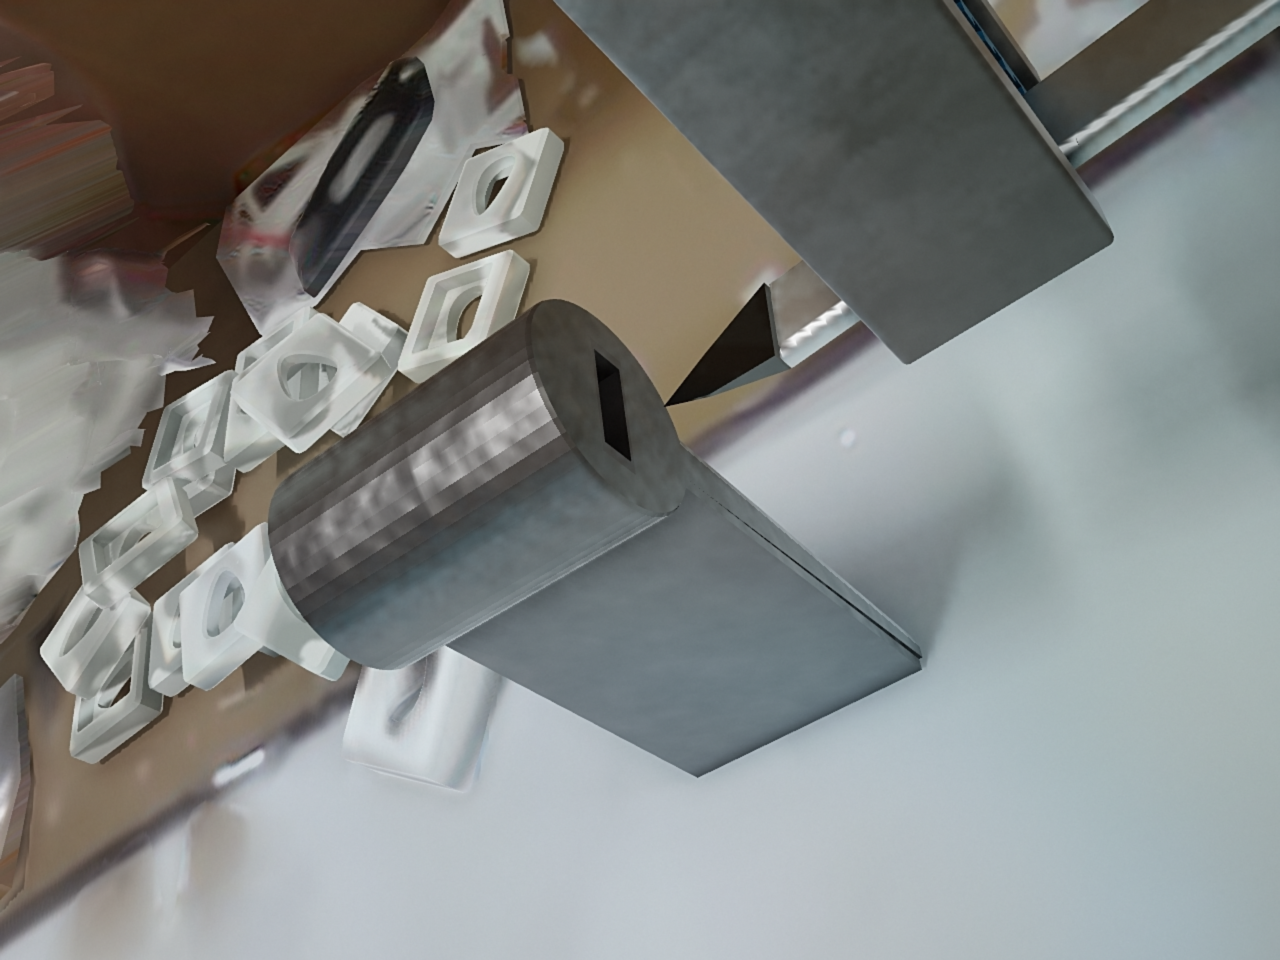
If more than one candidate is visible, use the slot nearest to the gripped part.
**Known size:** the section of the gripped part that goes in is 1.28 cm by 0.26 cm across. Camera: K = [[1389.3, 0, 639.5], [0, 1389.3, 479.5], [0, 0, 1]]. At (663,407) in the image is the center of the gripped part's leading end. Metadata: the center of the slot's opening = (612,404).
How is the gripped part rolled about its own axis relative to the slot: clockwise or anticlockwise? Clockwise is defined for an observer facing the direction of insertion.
clockwise
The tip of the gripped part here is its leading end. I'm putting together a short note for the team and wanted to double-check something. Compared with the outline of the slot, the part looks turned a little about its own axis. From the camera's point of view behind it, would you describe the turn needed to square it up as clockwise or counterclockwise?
Counterclockwise
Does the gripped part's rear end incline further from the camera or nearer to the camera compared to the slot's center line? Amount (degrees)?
4° nearer
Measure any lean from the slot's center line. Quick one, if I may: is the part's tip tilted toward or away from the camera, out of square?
Away
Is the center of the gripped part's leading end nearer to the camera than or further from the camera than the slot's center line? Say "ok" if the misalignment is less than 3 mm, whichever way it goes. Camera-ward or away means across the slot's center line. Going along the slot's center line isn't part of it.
ok
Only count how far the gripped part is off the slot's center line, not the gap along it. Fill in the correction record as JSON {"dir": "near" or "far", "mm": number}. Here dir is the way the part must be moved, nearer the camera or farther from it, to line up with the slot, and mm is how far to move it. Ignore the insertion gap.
{"dir": "near", "mm": 1.4}
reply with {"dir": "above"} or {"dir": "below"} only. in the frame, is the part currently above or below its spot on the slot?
{"dir": "below"}
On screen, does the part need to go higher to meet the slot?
Yes
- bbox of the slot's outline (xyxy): [593, 348, 631, 462]
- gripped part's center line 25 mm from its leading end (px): (835,282)
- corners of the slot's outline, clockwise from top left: (593,348), (619,369), (631,462), (605,441)
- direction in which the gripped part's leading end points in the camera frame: [-0.72, 0.51, 0.47]
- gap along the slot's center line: 4.6 mm
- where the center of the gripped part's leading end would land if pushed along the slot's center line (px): (631,426)
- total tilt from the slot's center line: 5°
